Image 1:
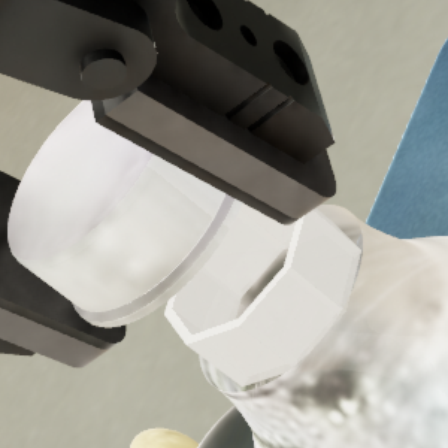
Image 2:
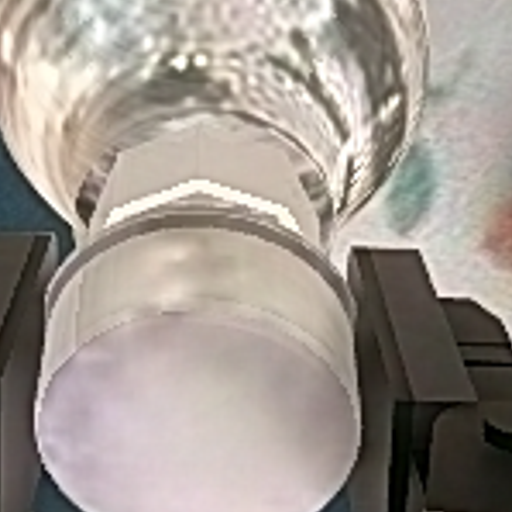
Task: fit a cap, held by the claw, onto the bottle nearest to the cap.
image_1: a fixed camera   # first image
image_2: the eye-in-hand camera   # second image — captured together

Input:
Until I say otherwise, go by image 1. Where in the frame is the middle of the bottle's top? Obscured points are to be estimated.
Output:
(233, 261)
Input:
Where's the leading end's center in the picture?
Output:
(163, 223)
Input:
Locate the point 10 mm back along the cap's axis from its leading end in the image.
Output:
(107, 179)
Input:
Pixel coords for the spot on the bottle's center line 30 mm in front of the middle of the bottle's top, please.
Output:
(68, 132)
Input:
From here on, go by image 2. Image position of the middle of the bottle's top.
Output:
(202, 279)
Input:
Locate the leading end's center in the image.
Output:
(199, 334)
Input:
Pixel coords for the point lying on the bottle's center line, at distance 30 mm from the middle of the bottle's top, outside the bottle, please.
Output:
(198, 492)
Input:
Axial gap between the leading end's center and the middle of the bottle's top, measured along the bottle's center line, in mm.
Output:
13 mm
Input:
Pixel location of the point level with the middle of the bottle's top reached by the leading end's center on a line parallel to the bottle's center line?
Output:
(200, 250)
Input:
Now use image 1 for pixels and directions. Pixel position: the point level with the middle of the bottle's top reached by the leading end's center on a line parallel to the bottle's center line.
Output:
(235, 279)
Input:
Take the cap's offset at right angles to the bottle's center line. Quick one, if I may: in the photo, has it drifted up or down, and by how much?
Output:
Down, 2 mm
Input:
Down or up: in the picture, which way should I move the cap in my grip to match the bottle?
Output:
up
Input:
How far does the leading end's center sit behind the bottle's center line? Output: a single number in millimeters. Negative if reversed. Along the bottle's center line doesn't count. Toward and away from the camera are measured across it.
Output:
-3
